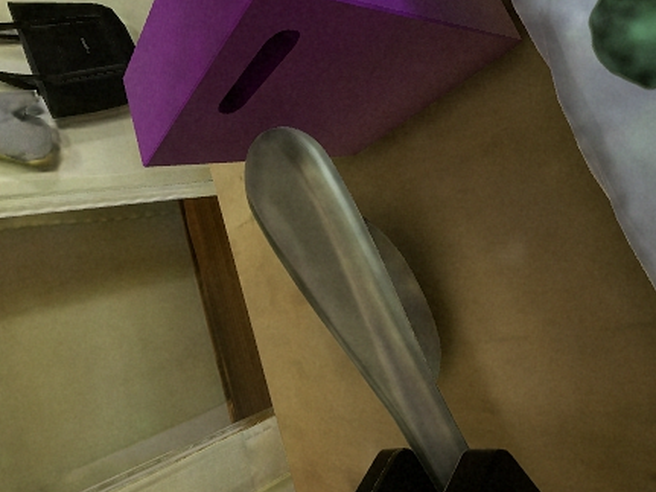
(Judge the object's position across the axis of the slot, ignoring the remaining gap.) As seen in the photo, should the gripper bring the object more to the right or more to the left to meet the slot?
It should bring it more to the right.
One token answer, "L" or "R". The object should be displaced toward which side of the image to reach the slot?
R
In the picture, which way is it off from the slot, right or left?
left
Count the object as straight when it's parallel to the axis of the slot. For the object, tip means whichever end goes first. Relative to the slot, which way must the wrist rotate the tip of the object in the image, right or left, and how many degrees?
Right, 12.3 degrees
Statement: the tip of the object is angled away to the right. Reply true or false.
false
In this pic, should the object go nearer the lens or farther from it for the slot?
Nearer
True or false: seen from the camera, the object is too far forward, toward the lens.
False
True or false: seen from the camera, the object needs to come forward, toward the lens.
True
